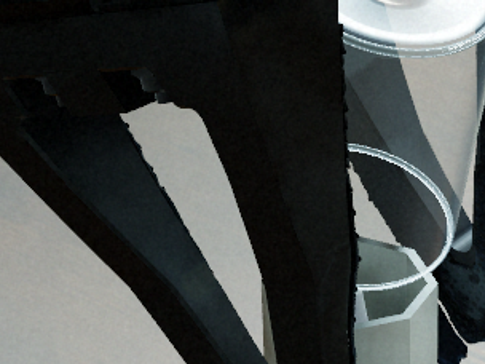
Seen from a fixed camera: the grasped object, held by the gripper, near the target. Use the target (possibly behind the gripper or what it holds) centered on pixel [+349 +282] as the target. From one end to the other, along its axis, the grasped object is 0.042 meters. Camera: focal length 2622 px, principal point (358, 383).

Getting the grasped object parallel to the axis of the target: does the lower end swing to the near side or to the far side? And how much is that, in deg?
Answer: near side, 10°
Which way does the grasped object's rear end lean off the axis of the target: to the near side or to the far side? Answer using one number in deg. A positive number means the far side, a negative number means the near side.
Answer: -10
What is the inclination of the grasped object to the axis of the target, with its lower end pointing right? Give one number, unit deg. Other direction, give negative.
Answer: -9
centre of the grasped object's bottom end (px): (347, 216)
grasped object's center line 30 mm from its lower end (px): (381, 51)
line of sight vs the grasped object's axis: 49°
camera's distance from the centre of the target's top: 38.2 cm
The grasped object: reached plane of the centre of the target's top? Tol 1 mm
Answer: no
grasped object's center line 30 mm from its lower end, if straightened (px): (344, 28)
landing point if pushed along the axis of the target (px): (348, 284)
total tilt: 14°
